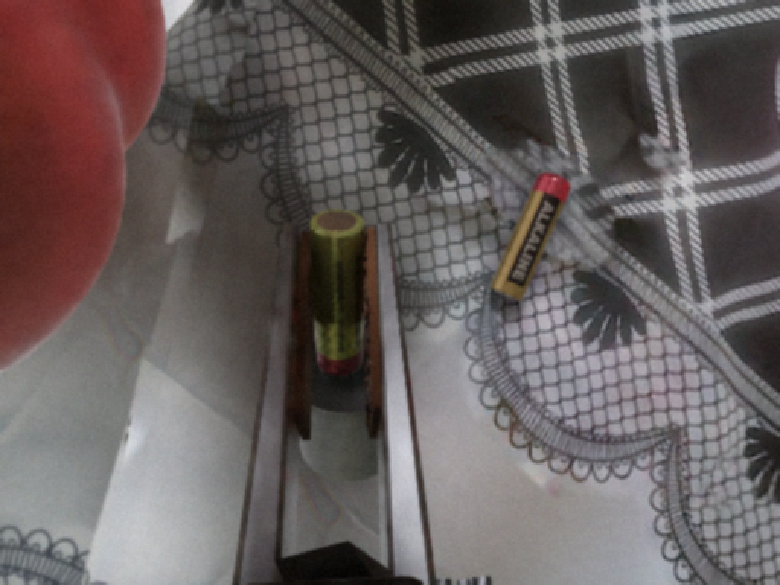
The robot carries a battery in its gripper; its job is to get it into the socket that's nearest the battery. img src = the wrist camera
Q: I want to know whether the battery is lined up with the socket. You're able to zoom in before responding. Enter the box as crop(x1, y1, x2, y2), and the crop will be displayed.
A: crop(220, 220, 470, 470)
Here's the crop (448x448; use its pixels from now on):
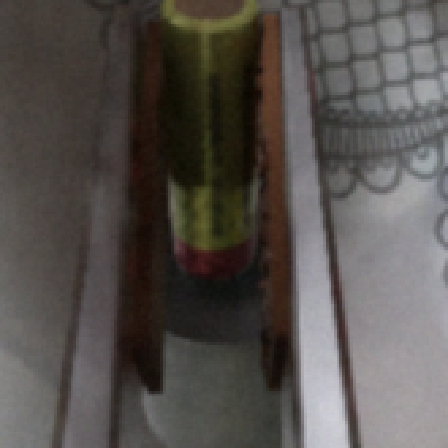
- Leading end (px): (215, 261)
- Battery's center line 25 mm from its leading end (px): (212, 145)
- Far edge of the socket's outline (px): (225, 234)
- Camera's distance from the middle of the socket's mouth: 16.6 cm
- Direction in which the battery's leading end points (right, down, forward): [-0.04, 0.80, 0.59]
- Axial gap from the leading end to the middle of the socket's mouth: 3 mm
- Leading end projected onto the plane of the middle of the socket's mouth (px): (215, 272)
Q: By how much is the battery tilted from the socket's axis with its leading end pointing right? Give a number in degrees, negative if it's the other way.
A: -1
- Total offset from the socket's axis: 2 mm
